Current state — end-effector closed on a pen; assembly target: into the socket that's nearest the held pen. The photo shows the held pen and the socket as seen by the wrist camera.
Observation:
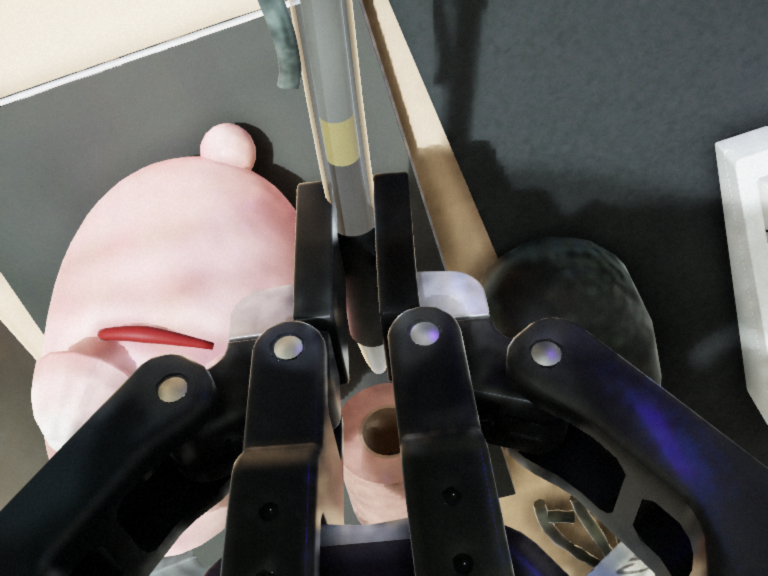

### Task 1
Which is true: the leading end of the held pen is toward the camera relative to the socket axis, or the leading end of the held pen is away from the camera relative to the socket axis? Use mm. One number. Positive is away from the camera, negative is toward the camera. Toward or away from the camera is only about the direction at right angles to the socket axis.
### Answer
1.5
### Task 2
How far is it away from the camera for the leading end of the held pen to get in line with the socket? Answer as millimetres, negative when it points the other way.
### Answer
-1.5
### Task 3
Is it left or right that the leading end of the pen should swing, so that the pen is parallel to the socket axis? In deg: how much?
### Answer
right, 1.3 degrees
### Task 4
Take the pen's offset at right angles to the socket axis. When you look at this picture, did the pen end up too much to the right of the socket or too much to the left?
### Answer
right
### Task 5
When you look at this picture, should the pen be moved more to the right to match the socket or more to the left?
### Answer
left
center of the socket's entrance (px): x=388, y=431
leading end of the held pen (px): x=378, y=368
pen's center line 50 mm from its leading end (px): x=359, y=236
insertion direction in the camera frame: [0.10, 0.63, 0.77]
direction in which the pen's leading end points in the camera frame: [0.08, 0.63, 0.77]
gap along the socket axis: 30.8 mm
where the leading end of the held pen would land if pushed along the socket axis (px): x=390, y=426
